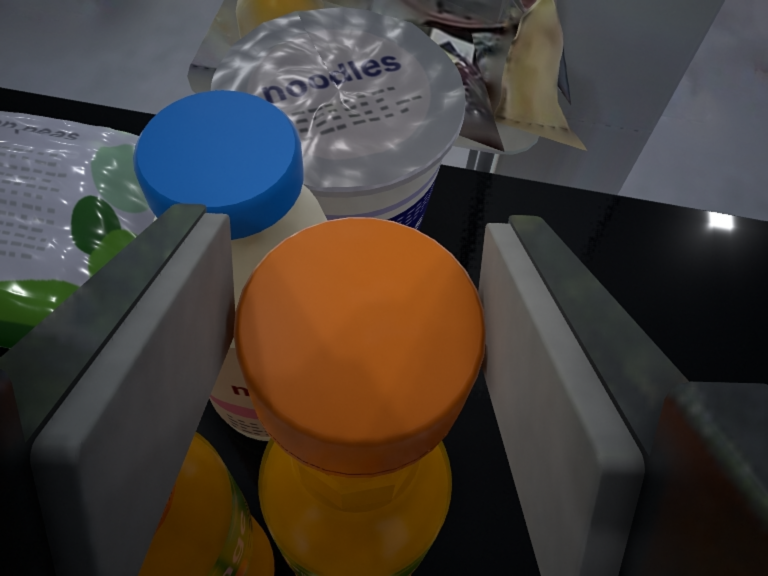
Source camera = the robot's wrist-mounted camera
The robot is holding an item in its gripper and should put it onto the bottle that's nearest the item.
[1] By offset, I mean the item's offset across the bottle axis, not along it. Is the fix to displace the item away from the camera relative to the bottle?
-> Yes

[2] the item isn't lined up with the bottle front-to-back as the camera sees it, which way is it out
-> forward, toward the camera

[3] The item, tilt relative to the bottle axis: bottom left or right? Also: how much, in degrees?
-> left, 1°

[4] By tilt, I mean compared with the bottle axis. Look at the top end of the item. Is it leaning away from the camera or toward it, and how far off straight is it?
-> Toward the camera, 3 degrees

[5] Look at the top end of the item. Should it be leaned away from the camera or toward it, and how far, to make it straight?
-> Away from the camera, 3 degrees

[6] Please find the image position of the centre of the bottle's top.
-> (356, 426)

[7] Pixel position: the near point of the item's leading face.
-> (355, 479)

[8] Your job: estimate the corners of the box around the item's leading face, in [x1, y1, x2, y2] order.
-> [249, 273, 465, 478]

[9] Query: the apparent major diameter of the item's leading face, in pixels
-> 217 px

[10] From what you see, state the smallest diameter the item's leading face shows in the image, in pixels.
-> 204 px

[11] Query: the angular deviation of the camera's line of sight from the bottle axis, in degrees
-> 19°

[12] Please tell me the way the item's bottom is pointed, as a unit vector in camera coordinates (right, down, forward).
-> [-0.06, 0.46, 0.89]

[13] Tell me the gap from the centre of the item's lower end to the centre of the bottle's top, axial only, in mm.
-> 35.9 mm

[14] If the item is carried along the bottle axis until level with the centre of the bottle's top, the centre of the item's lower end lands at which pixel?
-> (356, 441)

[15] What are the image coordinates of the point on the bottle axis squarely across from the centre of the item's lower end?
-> (358, 349)

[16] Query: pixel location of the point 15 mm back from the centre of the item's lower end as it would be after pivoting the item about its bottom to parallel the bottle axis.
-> (359, 321)
